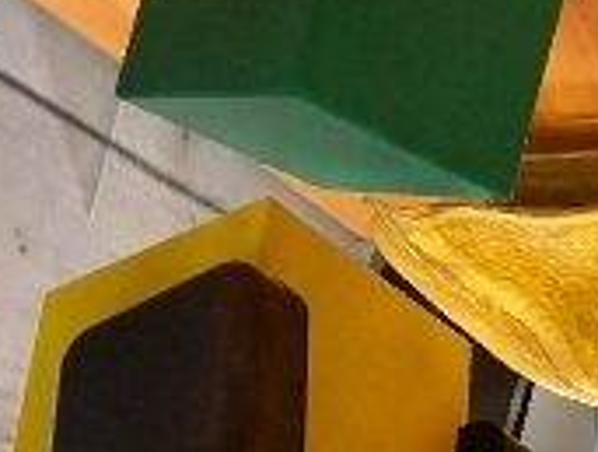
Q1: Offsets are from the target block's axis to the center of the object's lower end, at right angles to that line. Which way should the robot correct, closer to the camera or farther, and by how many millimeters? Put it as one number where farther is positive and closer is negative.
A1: +4.5 mm
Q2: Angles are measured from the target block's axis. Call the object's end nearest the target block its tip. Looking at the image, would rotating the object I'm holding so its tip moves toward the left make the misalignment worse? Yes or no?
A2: Yes
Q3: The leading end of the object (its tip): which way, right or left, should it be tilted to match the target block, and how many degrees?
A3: Right, 7°
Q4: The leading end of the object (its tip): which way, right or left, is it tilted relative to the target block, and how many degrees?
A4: Left, 7°
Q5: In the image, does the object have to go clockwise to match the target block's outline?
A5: No.
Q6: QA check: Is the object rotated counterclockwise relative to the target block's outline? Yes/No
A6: No
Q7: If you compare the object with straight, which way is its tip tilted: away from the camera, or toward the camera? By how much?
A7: Away from the camera, 26 degrees
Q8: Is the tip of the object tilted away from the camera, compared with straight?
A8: Yes
